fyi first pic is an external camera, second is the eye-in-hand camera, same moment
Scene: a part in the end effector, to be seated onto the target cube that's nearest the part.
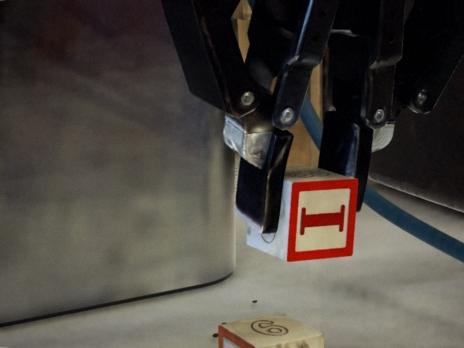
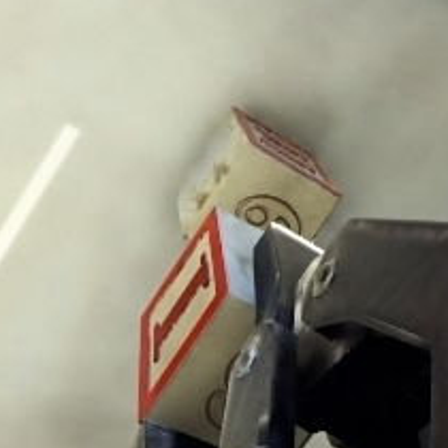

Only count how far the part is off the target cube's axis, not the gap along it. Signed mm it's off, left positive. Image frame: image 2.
11.1 mm

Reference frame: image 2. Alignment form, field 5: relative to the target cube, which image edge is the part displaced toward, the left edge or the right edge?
Left edge

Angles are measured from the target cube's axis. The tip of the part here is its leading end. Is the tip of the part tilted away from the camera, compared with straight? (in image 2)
No

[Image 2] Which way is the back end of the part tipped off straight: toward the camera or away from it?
The back end is tipped away from the camera.

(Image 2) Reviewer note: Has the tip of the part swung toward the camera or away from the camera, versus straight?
The tip has swung 4° toward the camera.

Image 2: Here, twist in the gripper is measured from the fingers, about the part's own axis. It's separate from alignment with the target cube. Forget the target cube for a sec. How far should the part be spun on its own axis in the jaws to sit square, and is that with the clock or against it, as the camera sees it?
2 degrees against the clock

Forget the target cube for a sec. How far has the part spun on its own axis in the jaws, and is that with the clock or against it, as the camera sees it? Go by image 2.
2 degrees with the clock

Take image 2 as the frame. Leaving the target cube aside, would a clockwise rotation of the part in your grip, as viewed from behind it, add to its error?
Yes

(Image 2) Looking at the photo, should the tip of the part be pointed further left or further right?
It should be pointed further left.

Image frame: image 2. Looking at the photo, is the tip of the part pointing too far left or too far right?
It's pointing too far right.

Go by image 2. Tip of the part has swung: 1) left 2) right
2
